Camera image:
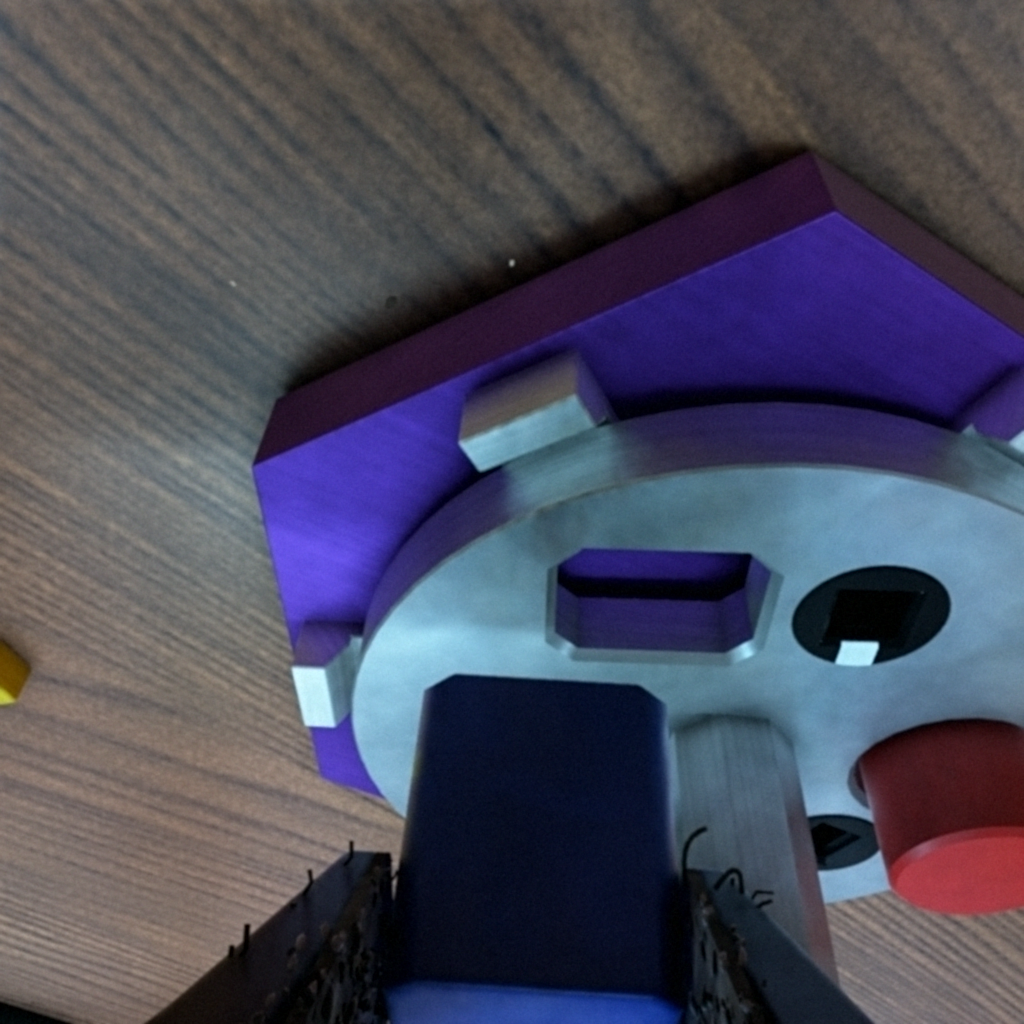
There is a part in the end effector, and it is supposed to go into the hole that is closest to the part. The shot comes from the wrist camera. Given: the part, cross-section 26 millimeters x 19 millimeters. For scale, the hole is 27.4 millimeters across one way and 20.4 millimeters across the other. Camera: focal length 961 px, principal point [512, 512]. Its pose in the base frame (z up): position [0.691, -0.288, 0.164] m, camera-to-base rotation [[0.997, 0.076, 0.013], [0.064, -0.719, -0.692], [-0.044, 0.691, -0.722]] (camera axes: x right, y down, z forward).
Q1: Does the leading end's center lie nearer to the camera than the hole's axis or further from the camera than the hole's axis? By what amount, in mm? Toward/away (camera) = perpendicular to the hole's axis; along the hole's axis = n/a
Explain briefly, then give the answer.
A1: Leading end at [542, 723], hole at [659, 610]
Gap along the axis ≈ 21.2 mm
Pushed straight in, it lands at [546, 583]
Its miss has a component of 30.4 px nearer to the camera
Scale that way ≈ 5.09 px/mm
Offset = 30.4 / 5.09 = 6.0 mm
So: 6.0 mm nearer

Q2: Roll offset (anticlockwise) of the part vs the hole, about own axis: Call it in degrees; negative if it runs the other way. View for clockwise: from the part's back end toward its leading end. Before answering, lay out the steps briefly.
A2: Across its leading end, its midline runs from [427, 716] to [658, 730]
Matched to the hole, that would run from [427, 717] to [658, 728]
So it's rolled about 1° clockwise
So: -1

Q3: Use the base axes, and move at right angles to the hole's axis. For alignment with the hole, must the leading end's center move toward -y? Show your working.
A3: Move to the right ≈ 14.5 mm, along [0.99, 0.15, 0.00]
Move further from the camera ≈ 6.0 mm, along [0.15, -0.99, 0.00]
y: 14.5 × 0.15 + 6.0 × -0.99 = -3.8 mm
So: yes

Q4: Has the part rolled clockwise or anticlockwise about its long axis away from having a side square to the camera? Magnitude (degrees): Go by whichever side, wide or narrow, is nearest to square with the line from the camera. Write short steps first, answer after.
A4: Across its leading end, its midline runs from [427, 716] to [658, 730]
Square to the camera, that would run from [427, 717] to [658, 728]
So it's rolled about 1° clockwise
So: 1° clockwise

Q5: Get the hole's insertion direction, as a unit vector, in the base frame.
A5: [0.00, 0.00, -1.00]

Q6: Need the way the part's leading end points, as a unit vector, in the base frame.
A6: [0.01, 0.01, -1.00]
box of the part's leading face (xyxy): [424, 665, 669, 774]
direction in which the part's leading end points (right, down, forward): [0.06, -0.70, 0.71]
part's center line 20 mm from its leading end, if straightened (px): [538, 897]
